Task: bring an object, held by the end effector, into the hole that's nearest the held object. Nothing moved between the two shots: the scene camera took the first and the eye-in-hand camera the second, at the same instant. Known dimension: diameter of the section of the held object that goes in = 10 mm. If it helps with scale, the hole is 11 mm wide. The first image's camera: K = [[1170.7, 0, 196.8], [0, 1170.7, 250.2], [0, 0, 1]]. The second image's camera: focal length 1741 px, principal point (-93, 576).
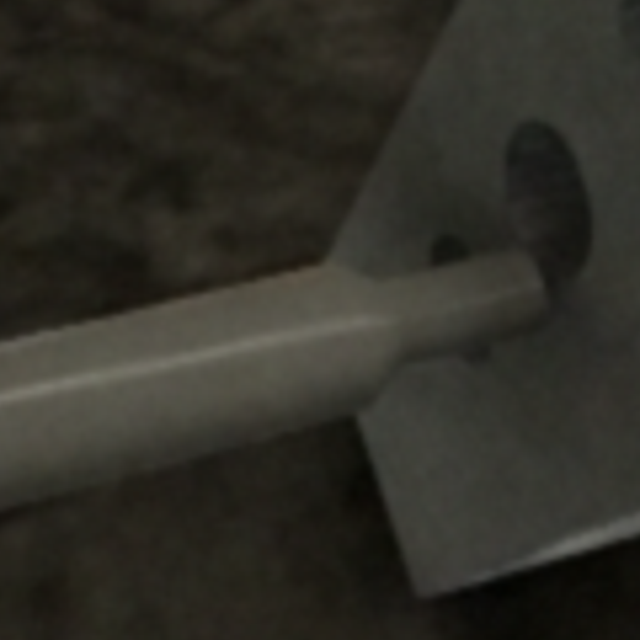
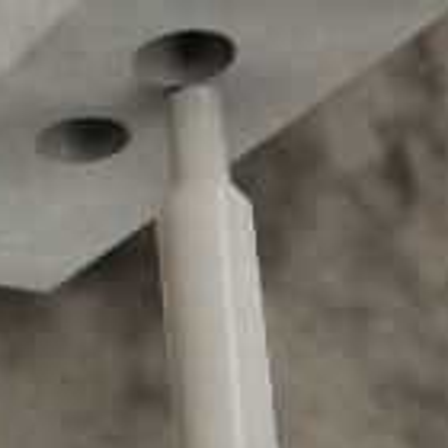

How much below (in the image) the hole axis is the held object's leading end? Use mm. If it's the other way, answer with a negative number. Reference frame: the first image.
5.5
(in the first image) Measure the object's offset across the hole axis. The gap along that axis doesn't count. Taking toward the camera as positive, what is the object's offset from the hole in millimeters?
-2.9 mm
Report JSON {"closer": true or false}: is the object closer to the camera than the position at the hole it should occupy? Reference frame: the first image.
{"closer": false}
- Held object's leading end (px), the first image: (525, 290)
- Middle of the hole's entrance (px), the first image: (545, 201)
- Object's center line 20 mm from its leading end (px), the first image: (246, 362)
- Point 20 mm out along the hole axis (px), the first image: (259, 268)
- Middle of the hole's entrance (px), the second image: (182, 58)
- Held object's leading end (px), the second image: (192, 99)
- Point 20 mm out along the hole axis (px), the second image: (201, 234)
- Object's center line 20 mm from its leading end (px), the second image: (209, 272)
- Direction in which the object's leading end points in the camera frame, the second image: [-0.05, -0.97, 0.23]
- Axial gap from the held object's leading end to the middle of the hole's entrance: 1.5 mm
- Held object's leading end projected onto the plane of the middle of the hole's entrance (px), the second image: (191, 87)
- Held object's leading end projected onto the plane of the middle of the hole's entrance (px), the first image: (546, 285)
